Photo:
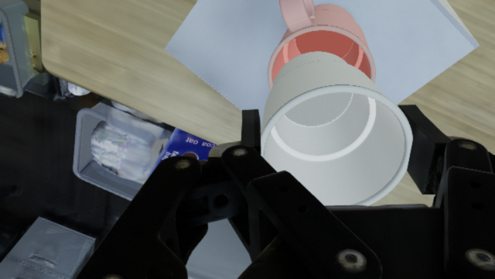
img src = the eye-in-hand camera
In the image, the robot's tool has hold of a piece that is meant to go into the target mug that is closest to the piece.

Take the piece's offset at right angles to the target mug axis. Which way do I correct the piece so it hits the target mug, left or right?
right

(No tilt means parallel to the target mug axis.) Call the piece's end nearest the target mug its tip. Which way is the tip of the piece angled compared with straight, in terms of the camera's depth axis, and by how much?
Away from the camera, 6°

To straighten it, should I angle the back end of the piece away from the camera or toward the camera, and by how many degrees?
Away from the camera, 6 degrees

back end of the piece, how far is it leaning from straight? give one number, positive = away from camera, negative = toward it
-6°

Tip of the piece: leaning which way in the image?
Left

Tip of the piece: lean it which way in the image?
Right

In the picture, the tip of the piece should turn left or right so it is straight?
right
